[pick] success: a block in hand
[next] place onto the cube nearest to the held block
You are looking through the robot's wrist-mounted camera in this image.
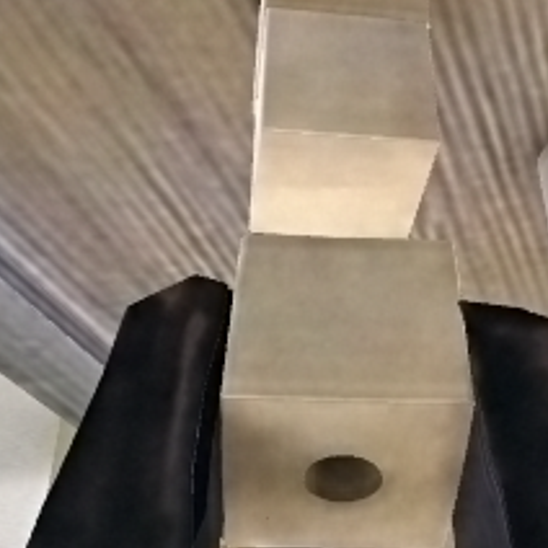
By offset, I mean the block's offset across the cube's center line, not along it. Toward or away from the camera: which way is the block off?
Toward the camera
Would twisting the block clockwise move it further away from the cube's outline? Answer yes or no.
No
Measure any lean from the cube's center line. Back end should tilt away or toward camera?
away
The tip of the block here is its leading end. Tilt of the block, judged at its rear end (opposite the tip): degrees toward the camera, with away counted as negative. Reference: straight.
15.3°
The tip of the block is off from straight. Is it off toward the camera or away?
away
